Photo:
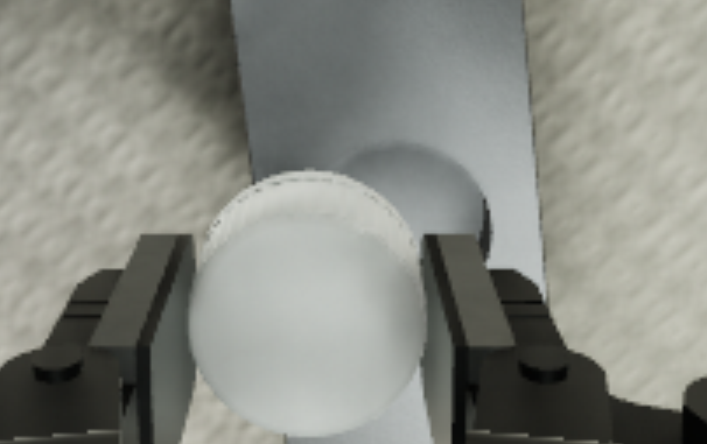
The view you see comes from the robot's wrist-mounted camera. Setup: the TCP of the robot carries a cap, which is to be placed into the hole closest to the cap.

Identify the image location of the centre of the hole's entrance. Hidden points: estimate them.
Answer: (395, 234)
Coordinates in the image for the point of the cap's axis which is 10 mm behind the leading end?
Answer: (308, 304)
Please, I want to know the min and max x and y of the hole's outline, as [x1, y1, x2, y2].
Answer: [300, 141, 491, 323]
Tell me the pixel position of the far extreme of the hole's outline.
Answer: (400, 324)
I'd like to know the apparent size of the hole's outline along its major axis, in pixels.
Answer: 193
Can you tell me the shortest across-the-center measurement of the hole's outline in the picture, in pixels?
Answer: 182
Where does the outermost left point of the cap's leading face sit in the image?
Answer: (199, 283)
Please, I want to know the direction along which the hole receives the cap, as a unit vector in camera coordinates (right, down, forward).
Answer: [0.02, -0.18, 0.98]
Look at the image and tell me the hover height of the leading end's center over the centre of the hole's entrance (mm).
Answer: 31.1
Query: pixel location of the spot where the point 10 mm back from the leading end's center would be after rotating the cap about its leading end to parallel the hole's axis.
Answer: (308, 306)
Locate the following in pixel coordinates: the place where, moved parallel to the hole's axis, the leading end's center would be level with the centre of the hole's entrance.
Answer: (312, 206)
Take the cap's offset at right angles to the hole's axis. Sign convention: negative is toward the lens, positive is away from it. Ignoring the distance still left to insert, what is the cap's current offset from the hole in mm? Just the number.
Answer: -5.8
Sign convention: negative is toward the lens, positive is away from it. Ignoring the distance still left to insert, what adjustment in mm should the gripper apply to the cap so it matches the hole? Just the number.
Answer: 5.8
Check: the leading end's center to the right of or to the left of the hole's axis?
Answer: left
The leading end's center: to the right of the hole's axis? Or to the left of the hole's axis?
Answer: left
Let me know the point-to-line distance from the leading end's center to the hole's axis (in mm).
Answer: 15.0
